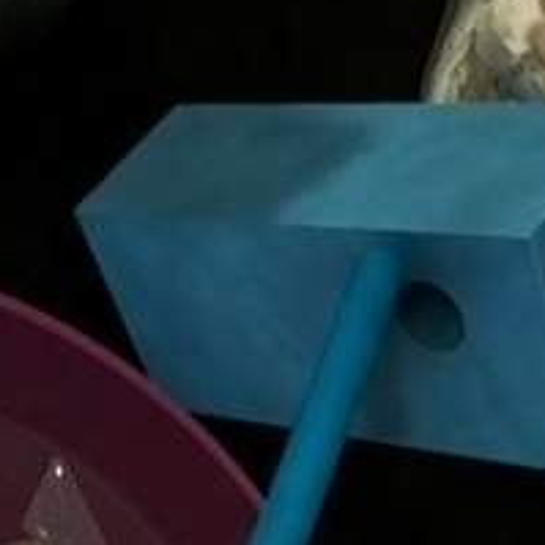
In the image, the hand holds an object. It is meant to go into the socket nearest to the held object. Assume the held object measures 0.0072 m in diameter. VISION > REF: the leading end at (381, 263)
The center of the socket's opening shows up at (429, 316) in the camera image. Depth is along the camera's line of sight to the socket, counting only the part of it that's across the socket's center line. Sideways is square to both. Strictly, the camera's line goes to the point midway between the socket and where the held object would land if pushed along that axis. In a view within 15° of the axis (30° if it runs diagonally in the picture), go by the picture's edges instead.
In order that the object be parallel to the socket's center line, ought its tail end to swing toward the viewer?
no
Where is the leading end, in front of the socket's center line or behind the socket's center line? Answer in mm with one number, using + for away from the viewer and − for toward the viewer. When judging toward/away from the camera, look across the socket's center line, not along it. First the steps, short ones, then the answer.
Leading end at (381, 263), socket at (429, 316)
Gap along the axis ≈ 3.1 mm
Pushed straight in, it lands at (393, 249)
Its miss has a component of 21.9 px toward the viewer
Scale that way ≈ 4.73 px/mm
Offset = 21.9 / 4.73 = 4.6 mm
Answer: -4.6
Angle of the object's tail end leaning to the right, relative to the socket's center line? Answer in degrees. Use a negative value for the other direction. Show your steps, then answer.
Leading end at (381, 263)
30 mm back along its center line: (320, 429)
If it were straight, that would be at (257, 402)
The difference has a component of 65.3 px to the right
At about 7.37 px/mm, that's 65.3 / 7.37 = 8.9 mm
Its tail end leans asin(8.9 / 30) = 17° that way, so its leading end points to the left
Answer: +17
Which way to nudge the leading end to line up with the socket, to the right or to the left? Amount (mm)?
10.2 mm right
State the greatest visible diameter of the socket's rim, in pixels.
84
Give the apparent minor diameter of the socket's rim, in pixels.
56
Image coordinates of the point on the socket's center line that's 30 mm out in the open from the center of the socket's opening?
(310, 453)
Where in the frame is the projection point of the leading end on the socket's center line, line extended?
(418, 330)
